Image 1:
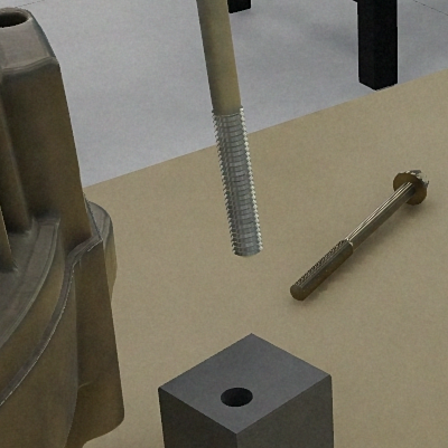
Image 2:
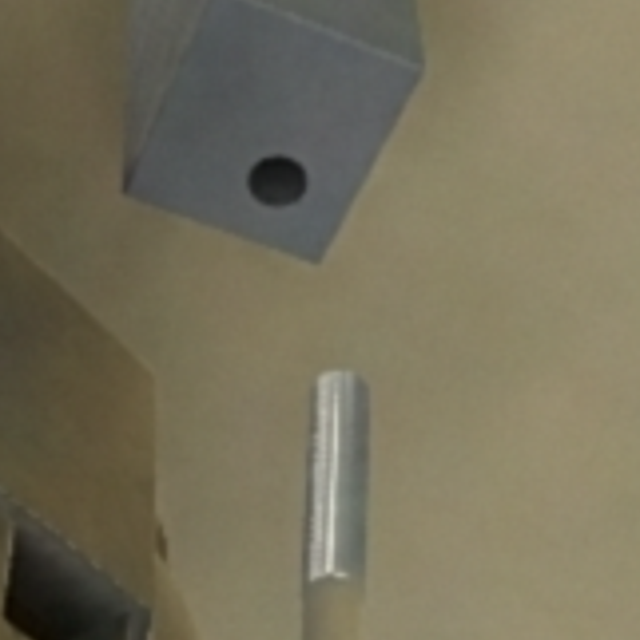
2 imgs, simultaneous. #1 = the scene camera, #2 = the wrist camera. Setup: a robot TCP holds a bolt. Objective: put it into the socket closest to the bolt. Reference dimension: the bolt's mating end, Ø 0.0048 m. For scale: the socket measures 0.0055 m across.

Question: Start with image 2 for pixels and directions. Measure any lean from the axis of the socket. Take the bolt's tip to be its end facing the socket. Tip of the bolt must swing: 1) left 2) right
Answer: 1
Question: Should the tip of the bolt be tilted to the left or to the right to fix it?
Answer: The tip should be tilted to the left.
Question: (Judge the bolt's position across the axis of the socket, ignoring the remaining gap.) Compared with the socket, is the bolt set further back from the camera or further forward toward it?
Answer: Further back
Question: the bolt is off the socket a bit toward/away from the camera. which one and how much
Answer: away, 1 mm
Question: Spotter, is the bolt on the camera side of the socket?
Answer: No
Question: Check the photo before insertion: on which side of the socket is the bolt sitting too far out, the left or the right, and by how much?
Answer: The right, 4 mm
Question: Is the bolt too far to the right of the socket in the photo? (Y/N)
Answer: Y
